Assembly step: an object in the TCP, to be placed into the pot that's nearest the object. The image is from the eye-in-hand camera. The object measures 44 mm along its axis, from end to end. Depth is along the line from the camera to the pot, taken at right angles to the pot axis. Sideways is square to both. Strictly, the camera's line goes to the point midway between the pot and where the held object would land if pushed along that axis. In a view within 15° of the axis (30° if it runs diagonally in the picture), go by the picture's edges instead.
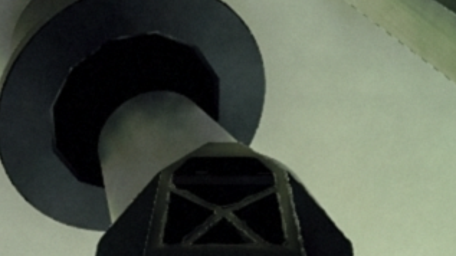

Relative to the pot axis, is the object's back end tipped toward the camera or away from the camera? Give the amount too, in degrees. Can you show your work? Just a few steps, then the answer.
If it were straight, the object would be seen about 36° from end-on
It's seen about 34° from end-on
Its back end leans 36 - 34 = 2° toward the camera, so its leading end points away from the camera
=> Toward, 2°
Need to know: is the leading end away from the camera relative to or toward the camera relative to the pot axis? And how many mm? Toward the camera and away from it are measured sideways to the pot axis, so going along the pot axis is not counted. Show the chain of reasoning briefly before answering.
Leading end at (152, 140), pot at (137, 114)
Gap along the axis ≈ 1.9 mm
Pushed straight in, it lands at (149, 135)
Its miss has a component of 24.0 px away from the camera
Scale that way ≈ 4.62 px/mm
Offset = 24.0 / 4.62 = 5.2 mm
=> Away, 5.2 mm
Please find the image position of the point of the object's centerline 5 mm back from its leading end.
(160, 154)
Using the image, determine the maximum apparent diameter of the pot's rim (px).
171 px
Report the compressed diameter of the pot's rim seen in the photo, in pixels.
142 px
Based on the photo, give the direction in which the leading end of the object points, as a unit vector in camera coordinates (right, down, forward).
[-0.30, -0.44, 0.84]
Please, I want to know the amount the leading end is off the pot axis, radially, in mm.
5.2 mm
